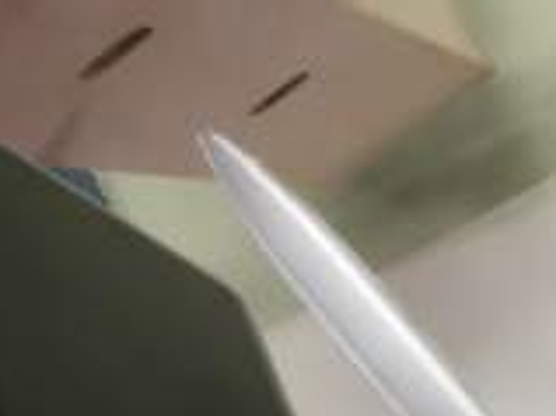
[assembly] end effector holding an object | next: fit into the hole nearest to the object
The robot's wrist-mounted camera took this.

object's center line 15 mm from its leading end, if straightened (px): (323, 312)
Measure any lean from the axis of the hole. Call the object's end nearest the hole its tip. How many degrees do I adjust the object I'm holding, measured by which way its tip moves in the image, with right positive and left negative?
7°
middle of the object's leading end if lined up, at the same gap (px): (181, 151)
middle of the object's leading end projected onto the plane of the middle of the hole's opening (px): (132, 28)
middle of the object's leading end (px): (200, 128)
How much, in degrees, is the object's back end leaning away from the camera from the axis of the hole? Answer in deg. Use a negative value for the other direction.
-2
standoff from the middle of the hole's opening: 7.9 mm
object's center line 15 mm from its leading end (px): (344, 295)
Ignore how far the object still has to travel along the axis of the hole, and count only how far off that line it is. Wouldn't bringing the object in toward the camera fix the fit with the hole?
No
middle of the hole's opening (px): (115, 53)
